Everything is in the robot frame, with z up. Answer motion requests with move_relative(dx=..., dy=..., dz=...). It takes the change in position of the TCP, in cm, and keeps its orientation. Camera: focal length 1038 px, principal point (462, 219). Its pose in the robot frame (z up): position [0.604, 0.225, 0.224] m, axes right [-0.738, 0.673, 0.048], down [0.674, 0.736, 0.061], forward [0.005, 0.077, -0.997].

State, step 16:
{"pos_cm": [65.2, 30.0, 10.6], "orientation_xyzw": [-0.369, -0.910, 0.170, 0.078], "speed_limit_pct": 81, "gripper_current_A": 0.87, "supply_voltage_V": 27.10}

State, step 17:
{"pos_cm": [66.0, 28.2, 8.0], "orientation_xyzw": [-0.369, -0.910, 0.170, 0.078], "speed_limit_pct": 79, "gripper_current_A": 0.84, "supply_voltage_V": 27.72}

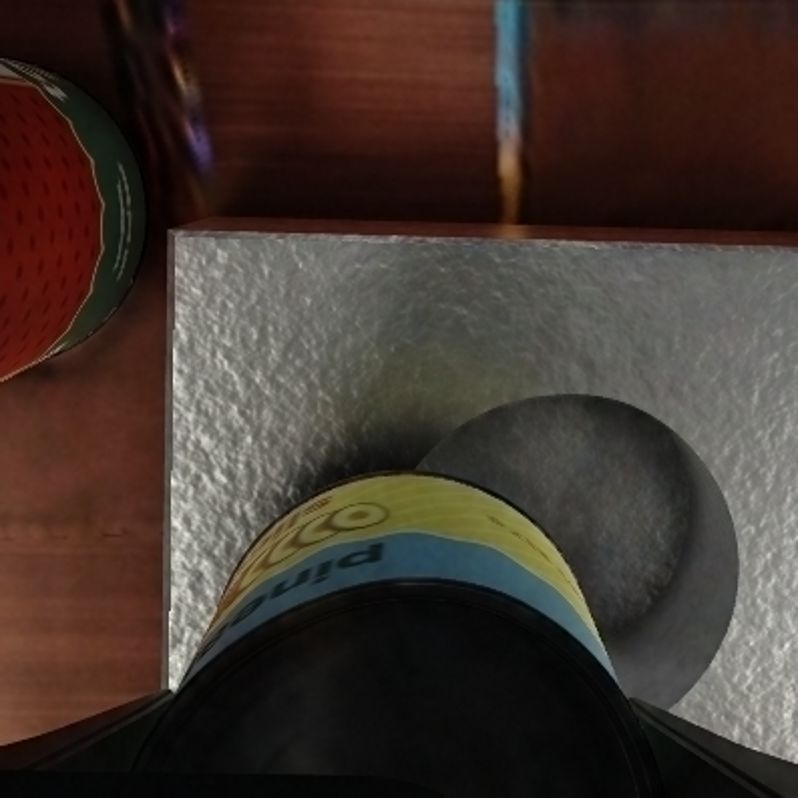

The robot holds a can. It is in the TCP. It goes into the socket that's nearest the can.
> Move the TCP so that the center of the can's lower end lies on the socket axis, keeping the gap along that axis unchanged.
move_relative(dx=-2.7, dy=1.2, dz=0.0)
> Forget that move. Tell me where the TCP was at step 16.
[65.2, 30.0, 10.6]
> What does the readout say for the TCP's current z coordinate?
8.0
